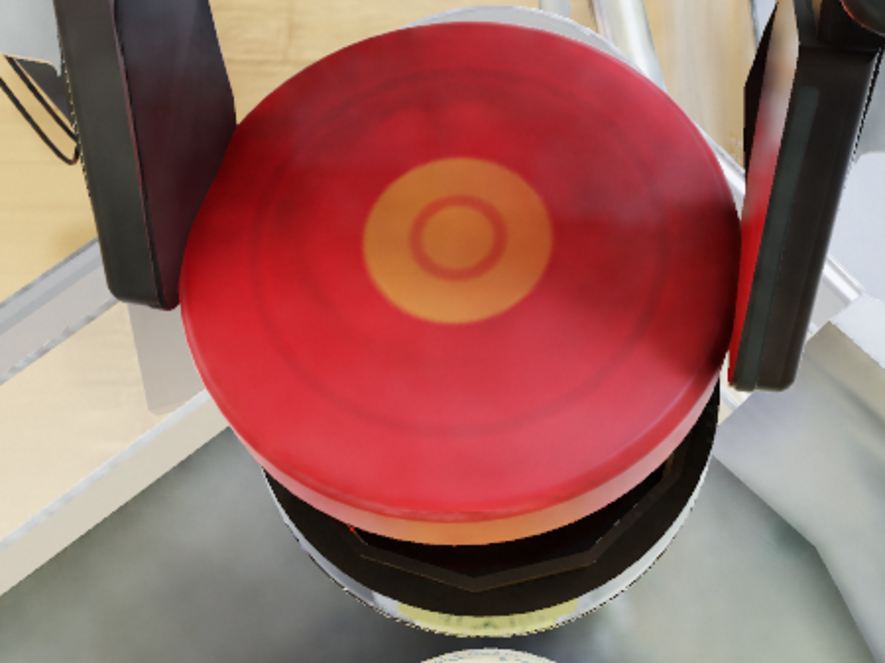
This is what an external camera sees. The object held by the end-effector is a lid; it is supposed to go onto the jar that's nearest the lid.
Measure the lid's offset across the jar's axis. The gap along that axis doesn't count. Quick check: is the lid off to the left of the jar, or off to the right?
It's off to the left.
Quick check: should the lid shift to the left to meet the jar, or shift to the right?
It should shift to the right.
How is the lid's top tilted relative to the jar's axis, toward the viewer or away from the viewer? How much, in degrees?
9 degrees away
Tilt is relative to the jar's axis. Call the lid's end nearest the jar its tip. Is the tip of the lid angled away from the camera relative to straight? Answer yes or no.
no
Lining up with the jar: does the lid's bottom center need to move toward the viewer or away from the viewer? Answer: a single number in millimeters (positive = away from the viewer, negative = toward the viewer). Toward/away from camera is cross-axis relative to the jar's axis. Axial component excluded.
-7.1
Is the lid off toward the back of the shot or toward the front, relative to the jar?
Toward the back
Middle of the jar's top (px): x=482, y=357
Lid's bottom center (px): x=464, y=282
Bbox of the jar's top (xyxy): [257, 151, 707, 590]
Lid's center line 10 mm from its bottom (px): x=458, y=241
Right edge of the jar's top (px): x=706, y=330
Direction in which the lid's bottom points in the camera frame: [0.04, 0.42, 0.90]
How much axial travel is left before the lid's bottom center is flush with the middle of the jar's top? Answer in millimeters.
Hard to tell when looking along the axis: about 6 to 21 mm. A side view would help.
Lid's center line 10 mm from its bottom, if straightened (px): x=460, y=254
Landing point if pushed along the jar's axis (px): x=467, y=306
